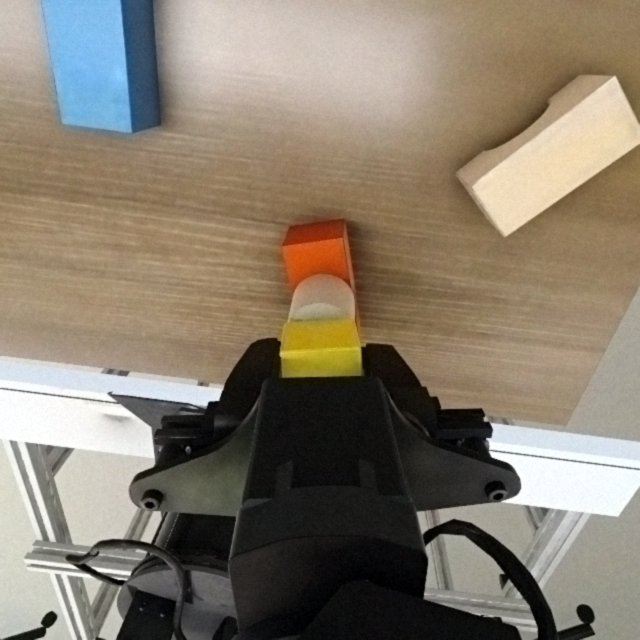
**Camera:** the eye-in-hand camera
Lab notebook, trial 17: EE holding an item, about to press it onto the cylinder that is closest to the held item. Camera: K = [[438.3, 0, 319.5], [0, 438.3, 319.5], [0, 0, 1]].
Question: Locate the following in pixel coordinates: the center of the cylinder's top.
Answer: x=320, y=334
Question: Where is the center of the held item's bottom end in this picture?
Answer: x=321, y=351
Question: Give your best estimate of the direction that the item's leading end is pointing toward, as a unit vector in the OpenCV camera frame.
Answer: [-0.01, -0.35, 0.94]
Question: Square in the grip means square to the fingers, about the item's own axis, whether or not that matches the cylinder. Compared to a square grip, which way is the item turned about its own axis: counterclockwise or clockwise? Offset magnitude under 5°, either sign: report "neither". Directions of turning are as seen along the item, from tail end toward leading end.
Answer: neither
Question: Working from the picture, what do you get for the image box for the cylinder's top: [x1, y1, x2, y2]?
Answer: [285, 303, 354, 362]
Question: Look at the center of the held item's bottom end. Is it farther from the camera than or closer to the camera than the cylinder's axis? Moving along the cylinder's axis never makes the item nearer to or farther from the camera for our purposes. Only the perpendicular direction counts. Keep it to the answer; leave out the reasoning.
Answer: Farther
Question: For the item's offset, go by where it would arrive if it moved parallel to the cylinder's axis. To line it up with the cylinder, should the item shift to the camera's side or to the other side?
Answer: the camera's side
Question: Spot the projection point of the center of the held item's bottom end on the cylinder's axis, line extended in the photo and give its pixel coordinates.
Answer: x=319, y=339
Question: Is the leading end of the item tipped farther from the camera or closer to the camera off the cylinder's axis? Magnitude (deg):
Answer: Farther, 10°
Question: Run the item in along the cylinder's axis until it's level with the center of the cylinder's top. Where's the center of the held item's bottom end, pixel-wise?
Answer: x=321, y=346
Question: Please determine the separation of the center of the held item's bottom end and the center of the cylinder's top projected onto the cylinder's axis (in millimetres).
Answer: 4.1 mm
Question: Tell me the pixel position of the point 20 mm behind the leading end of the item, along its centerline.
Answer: x=321, y=373
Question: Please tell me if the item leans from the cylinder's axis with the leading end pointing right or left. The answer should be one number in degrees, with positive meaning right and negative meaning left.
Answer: -3
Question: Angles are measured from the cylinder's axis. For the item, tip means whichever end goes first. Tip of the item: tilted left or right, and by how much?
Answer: Left by 3°
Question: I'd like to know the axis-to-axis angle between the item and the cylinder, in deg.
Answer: 10°
